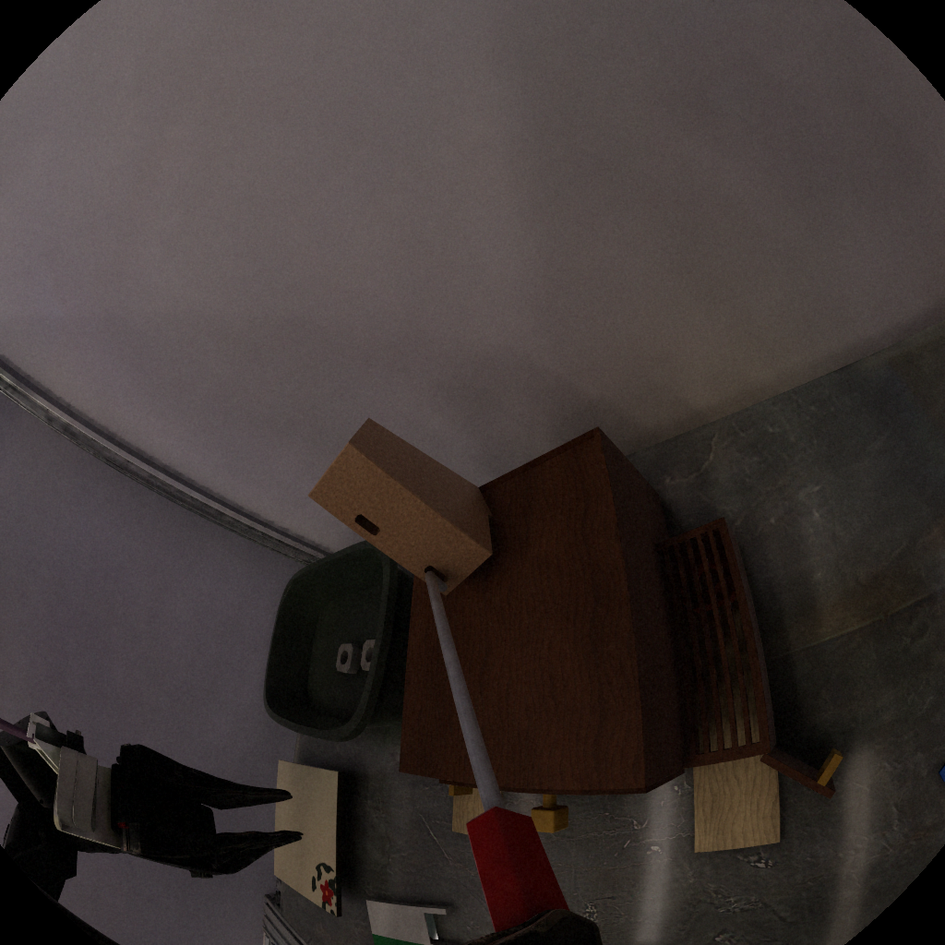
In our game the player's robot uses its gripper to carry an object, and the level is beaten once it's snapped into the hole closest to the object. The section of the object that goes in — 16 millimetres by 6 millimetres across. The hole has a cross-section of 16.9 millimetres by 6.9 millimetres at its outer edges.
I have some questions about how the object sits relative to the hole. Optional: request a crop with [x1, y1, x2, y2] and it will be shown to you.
[370, 530, 490, 650]
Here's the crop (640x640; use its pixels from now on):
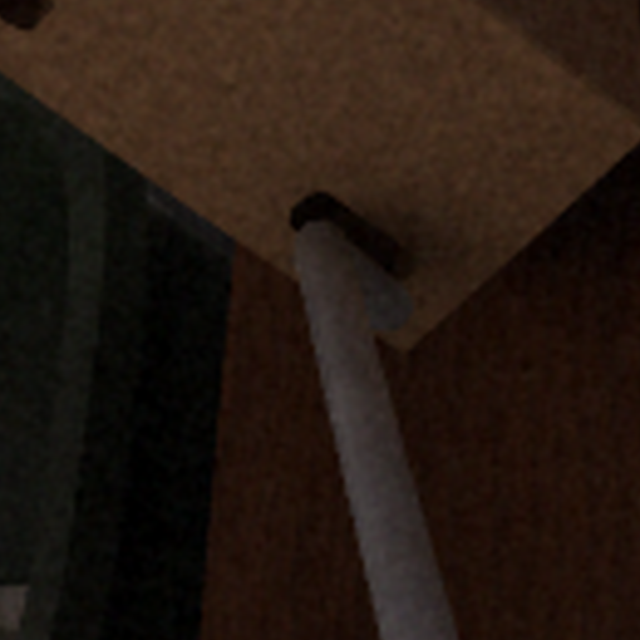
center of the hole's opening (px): [353, 241]
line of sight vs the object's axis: 28°
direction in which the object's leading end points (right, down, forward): [-0.20, -0.22, 0.96]
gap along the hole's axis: 5.4 mm
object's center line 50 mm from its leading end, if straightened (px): [324, 563]
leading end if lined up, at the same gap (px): [350, 268]
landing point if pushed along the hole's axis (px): [352, 240]
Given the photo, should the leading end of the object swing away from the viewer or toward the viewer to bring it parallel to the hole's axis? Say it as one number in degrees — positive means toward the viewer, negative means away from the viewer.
10
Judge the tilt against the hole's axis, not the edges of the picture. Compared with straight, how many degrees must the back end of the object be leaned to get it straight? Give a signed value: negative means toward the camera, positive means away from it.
+10°
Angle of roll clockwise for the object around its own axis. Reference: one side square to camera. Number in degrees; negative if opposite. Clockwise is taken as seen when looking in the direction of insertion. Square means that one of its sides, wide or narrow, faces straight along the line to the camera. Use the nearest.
-33
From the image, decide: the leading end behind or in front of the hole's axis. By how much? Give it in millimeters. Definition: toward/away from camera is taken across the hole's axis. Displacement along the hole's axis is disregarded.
0.0 mm
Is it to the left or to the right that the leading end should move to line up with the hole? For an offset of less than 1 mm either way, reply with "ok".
ok
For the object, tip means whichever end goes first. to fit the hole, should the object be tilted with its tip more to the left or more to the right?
right
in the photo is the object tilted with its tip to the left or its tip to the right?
left
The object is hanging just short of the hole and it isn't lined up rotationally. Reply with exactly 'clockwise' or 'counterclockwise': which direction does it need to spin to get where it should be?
counterclockwise
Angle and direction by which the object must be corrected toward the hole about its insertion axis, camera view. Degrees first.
5° counterclockwise
